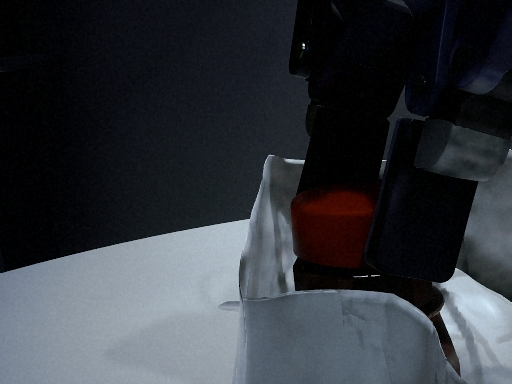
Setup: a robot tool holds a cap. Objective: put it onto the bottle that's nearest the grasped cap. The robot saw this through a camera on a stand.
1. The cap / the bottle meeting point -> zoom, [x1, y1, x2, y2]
[252, 110, 512, 370]
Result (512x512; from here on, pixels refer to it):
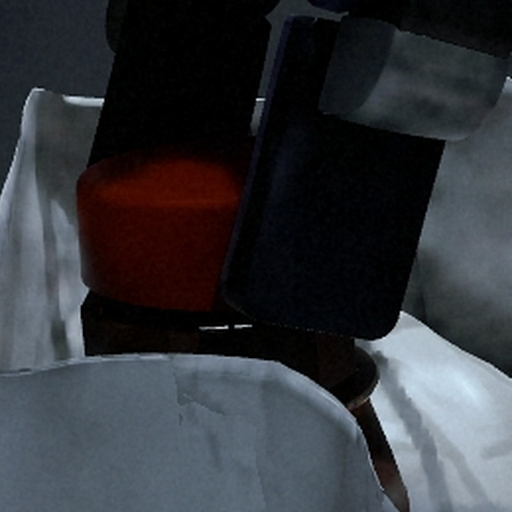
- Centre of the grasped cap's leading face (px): [237, 265]
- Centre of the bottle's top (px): [215, 289]
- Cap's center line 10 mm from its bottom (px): [234, 195]
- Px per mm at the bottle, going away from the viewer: 2.1
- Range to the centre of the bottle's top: 21.5 cm
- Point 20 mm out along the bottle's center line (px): [201, 149]
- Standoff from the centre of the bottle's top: 2.8 mm
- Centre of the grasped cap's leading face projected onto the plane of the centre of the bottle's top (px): [239, 284]
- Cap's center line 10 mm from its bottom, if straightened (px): [231, 196]
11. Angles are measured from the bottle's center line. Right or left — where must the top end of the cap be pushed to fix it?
It must be pushed to the left.
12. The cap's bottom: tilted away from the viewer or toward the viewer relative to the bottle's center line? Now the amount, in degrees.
Toward, 1.1°
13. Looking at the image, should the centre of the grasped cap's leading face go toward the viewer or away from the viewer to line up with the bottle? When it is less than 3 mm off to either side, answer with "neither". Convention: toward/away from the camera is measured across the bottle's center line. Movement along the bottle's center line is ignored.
neither
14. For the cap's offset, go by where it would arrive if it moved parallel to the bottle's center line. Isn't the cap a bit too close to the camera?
No
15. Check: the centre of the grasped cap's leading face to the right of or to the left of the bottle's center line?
Right
